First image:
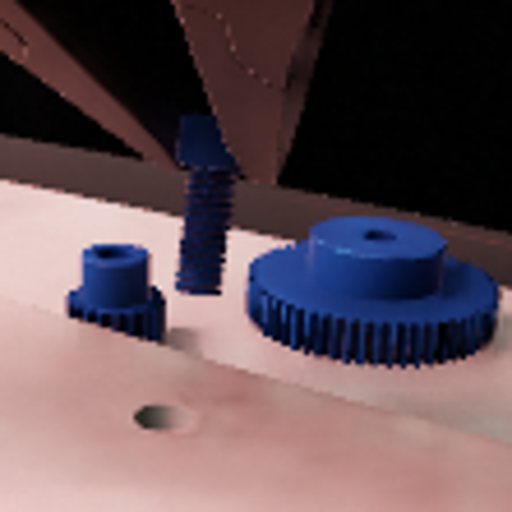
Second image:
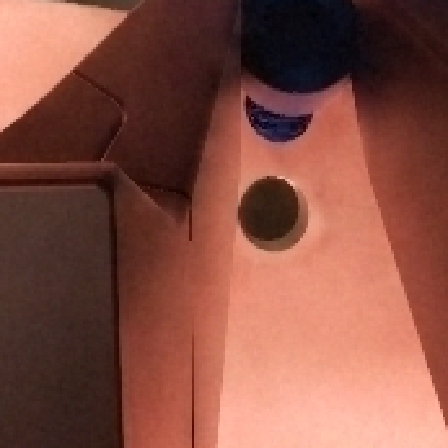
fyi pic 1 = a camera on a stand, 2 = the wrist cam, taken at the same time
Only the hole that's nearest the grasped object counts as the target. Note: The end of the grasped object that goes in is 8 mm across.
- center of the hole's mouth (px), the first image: (162, 416)
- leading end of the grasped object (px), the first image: (197, 292)
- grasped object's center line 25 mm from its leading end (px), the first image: (218, 137)
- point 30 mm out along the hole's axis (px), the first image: (164, 231)
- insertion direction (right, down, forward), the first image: [-0.07, 0.94, 0.33]
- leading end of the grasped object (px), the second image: (278, 107)
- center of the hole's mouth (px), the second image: (273, 213)
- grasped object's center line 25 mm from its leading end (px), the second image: (295, 37)
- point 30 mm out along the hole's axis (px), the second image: (291, 233)
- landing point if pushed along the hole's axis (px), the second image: (270, 111)
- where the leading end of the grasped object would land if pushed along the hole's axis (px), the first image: (195, 384)

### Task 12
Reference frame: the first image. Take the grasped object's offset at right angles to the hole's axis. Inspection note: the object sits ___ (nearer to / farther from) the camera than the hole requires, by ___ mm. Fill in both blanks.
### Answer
Farther from, 11.5 mm

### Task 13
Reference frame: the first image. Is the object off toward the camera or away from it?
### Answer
away

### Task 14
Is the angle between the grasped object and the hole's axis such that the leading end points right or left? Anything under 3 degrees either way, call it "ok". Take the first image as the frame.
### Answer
left

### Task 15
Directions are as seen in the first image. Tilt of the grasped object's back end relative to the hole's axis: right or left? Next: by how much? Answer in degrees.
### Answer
right, 6.0 degrees

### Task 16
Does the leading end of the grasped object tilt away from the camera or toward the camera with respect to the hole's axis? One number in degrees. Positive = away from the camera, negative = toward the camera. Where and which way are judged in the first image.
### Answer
-12.3

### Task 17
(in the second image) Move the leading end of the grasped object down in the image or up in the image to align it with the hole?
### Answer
down

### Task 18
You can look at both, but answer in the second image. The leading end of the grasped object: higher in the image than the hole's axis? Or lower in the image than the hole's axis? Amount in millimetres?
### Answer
higher, 12.6 mm

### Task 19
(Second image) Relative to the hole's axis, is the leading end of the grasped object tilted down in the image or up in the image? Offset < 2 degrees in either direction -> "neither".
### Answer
down

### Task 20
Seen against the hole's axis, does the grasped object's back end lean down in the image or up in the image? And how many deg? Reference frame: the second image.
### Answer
up, 13.7 degrees
